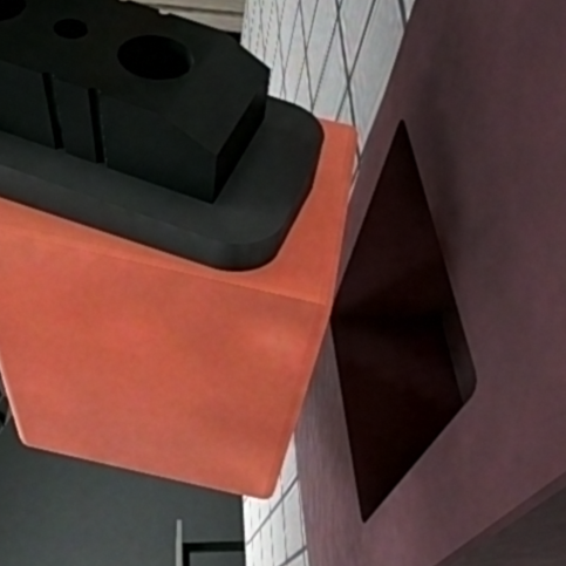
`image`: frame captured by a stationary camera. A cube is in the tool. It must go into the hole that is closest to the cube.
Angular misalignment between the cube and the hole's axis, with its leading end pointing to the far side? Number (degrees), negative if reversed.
-10
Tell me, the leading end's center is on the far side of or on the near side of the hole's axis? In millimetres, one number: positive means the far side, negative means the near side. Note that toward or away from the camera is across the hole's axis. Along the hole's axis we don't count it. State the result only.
-1.7
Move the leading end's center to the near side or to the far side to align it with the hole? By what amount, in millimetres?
far side, 1.7 mm
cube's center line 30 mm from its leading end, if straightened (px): (75, 317)
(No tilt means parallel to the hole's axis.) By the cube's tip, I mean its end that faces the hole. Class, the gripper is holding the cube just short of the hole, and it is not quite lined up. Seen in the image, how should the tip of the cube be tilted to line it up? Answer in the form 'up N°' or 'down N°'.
up 12°
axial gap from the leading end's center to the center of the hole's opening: 9.6 mm
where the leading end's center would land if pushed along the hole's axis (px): (385, 323)
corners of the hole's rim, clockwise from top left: (402, 112), (480, 386), (362, 526), (328, 315)
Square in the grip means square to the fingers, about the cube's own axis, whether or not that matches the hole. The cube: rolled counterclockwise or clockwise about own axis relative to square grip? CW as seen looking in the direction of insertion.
counterclockwise
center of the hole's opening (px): (380, 339)
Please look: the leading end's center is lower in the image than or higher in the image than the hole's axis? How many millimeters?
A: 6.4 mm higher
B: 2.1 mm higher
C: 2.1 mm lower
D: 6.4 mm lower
B
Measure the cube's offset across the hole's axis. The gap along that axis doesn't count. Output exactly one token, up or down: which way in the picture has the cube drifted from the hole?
up
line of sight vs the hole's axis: 70°
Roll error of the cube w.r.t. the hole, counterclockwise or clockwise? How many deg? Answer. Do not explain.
counterclockwise, 9°
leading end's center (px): (314, 322)
